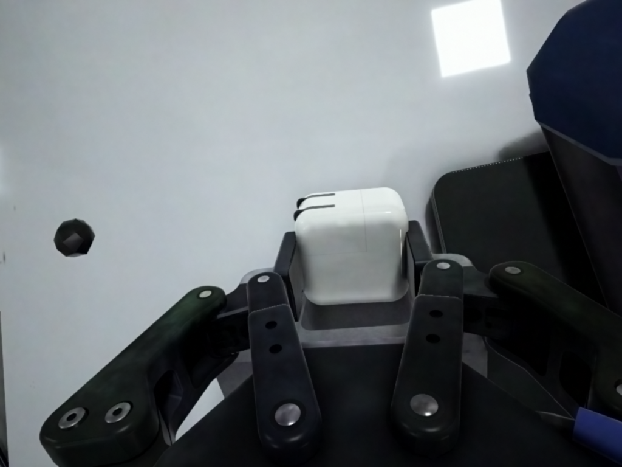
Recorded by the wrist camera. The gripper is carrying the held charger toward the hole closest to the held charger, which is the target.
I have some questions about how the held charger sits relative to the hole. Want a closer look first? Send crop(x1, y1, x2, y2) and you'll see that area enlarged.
crop(290, 150, 510, 370)
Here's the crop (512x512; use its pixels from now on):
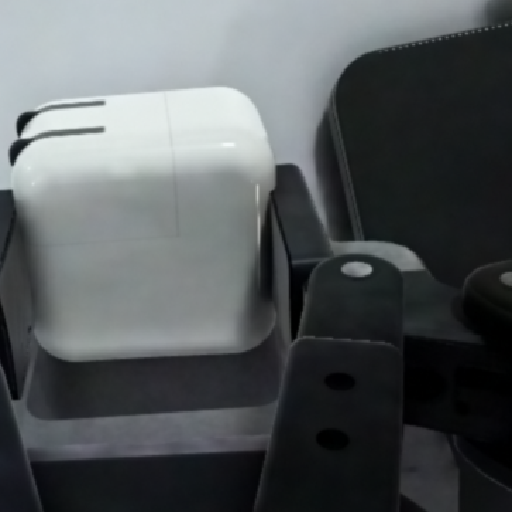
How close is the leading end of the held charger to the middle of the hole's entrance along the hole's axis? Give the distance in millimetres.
1.8 mm
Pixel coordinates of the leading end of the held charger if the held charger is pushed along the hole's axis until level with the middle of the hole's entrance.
(154, 331)
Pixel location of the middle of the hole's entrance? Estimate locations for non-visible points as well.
(153, 359)
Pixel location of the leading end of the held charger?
(153, 324)
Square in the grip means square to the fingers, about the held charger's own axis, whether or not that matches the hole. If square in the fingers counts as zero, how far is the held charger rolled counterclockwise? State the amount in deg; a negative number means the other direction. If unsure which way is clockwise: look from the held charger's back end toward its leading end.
1
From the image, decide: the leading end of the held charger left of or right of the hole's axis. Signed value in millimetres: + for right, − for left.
1.1
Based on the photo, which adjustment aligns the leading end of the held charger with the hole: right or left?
left
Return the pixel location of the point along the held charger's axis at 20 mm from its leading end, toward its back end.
(146, 237)
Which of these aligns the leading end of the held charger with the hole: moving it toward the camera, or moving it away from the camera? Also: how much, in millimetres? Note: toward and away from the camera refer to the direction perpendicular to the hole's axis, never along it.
toward, 9.1 mm
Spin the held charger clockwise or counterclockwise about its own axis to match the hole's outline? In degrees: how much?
clockwise, 3°
